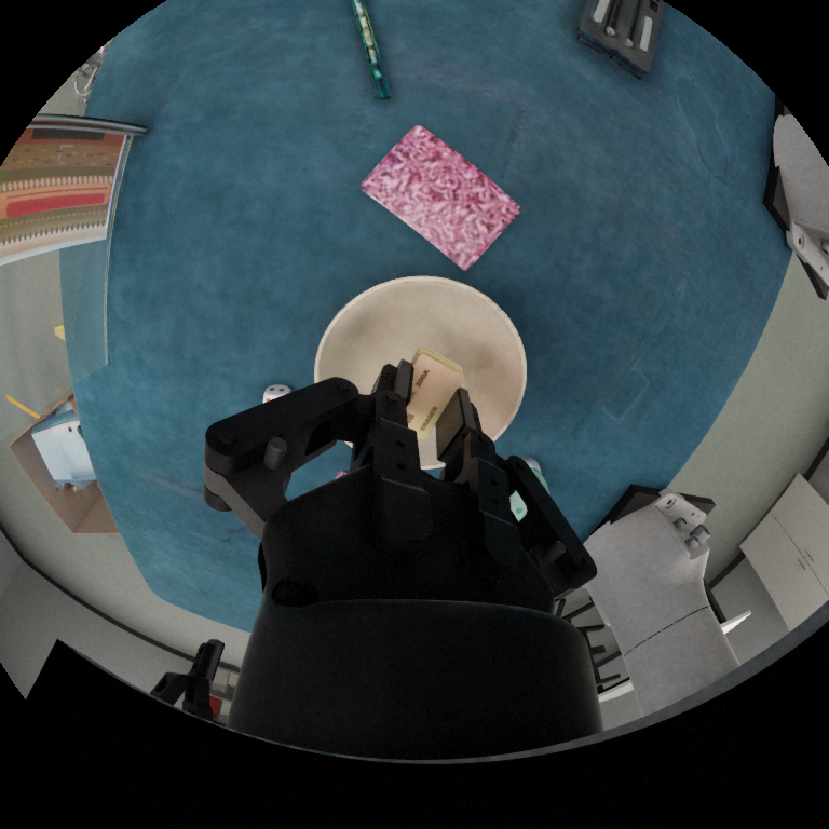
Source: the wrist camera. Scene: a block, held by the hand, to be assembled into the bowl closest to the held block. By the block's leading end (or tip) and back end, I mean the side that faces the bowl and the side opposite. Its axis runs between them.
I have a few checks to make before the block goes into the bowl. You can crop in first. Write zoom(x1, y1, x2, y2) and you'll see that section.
zoom(220, 140, 620, 540)
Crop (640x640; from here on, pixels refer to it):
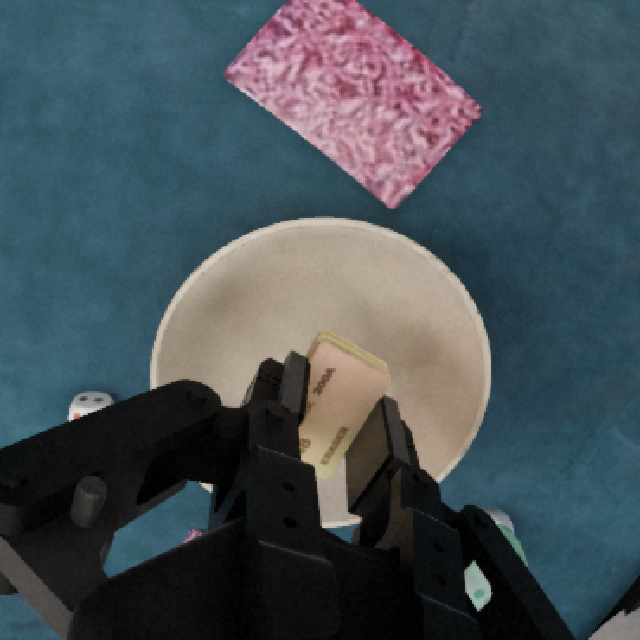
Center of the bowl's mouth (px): (323, 394)
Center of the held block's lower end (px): (325, 398)
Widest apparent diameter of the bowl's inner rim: 328 px
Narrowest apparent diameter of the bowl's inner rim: 295 px
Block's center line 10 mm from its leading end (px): (325, 412)
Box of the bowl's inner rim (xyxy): [157, 226, 484, 523]
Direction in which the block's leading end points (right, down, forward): [0.01, -0.49, 0.87]
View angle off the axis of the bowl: 26°
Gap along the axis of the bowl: 2.4 mm
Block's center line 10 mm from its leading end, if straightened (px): (326, 412)
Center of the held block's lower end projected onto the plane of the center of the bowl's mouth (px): (324, 395)

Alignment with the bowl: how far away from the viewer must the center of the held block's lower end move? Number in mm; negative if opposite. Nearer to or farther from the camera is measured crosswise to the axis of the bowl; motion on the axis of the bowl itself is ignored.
-0.4

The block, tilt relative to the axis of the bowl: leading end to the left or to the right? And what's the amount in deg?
Right, 2°

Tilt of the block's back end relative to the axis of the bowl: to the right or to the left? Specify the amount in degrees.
Left, 2°

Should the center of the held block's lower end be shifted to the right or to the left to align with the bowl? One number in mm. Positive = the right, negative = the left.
-0.5
